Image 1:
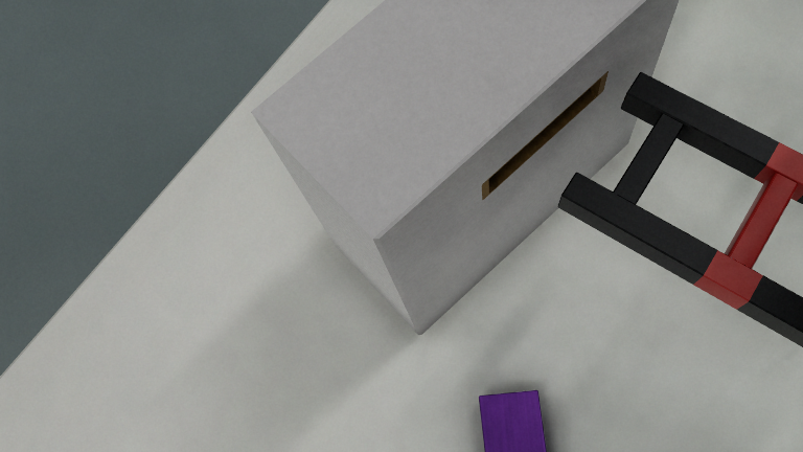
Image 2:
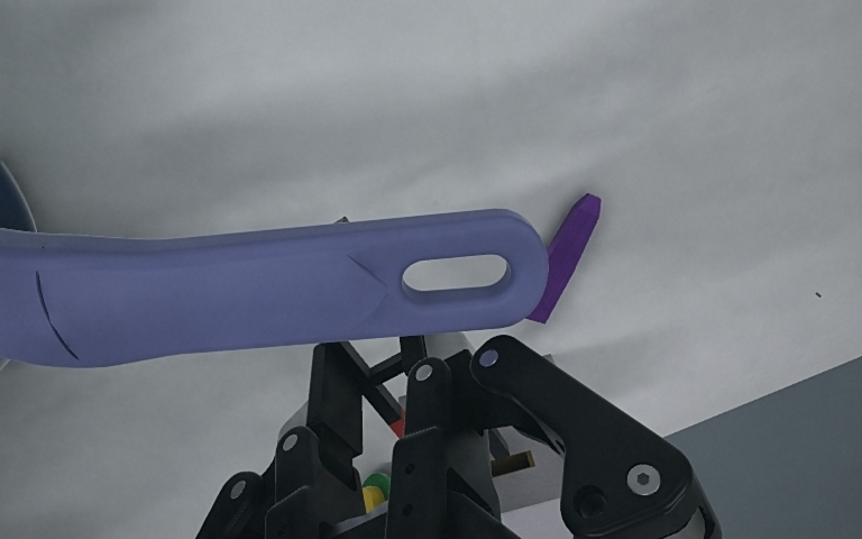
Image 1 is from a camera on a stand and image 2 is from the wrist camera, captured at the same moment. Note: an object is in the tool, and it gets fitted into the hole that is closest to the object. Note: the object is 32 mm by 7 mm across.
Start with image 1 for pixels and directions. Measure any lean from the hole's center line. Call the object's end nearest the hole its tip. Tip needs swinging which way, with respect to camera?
Away from the camera.

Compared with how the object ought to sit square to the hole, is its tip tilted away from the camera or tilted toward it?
Toward it

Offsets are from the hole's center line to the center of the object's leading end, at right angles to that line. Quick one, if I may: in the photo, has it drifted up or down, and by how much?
Up, 6.7 mm

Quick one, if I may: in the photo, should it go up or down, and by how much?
Down, 6.7 mm

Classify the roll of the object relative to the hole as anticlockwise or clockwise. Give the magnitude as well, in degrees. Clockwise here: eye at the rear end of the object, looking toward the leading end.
1 deg clockwise

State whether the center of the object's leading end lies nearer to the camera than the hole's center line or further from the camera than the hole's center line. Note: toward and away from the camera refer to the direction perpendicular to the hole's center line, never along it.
Nearer

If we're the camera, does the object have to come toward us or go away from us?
away from us

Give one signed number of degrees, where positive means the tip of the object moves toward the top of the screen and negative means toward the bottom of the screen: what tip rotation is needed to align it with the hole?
12
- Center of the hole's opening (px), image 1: (545, 136)
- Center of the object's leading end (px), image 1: (598, 138)
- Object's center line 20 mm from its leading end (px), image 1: (689, 187)
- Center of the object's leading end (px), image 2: (473, 465)
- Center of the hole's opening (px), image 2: (490, 469)
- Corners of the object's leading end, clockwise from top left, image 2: (439, 475), (507, 442), (510, 455), (440, 488)
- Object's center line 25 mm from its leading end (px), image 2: (442, 425)
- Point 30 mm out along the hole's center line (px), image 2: (472, 418)
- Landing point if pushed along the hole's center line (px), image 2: (479, 481)
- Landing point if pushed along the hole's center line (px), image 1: (565, 110)

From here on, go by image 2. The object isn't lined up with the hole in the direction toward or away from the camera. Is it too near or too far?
Too near

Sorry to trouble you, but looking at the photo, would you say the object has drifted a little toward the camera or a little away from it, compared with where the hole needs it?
toward
